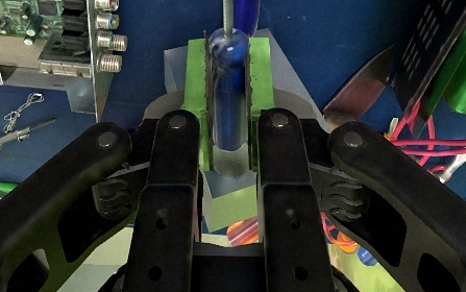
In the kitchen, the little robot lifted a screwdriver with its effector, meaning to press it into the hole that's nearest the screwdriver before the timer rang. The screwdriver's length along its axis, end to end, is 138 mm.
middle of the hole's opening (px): (230, 156)
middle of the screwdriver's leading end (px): (229, 138)
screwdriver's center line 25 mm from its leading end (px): (229, 100)
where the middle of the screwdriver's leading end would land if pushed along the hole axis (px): (226, 162)
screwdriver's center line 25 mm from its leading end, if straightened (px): (234, 101)
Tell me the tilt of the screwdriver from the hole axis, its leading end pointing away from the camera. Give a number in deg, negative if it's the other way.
0
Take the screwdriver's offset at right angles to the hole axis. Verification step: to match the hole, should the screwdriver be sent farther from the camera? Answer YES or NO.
YES
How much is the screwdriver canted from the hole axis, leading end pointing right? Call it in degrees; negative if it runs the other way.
5
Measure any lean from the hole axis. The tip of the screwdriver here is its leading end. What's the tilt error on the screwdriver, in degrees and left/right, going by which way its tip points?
5° right
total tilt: 5 deg
